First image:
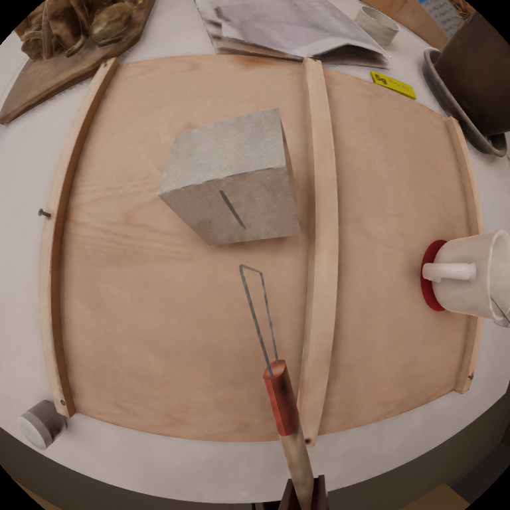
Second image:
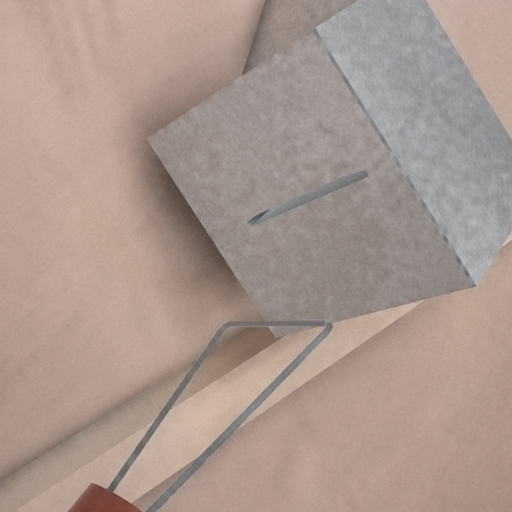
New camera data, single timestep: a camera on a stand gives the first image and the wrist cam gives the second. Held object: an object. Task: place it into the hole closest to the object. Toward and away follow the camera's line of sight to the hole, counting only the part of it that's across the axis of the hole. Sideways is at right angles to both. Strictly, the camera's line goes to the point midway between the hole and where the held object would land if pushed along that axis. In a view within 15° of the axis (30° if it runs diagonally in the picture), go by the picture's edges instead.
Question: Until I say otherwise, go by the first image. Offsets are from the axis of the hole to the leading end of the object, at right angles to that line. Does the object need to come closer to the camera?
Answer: No.
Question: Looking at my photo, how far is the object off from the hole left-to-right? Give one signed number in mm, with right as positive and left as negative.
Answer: +9.9 mm
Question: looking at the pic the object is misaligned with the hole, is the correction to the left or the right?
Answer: to the left
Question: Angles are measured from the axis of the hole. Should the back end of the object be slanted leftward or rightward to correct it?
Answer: It should be slanted leftward.
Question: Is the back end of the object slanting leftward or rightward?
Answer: It slants rightward.
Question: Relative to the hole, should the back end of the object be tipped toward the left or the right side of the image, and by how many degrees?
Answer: Toward the left side, 14 degrees
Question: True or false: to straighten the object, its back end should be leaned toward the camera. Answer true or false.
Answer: true
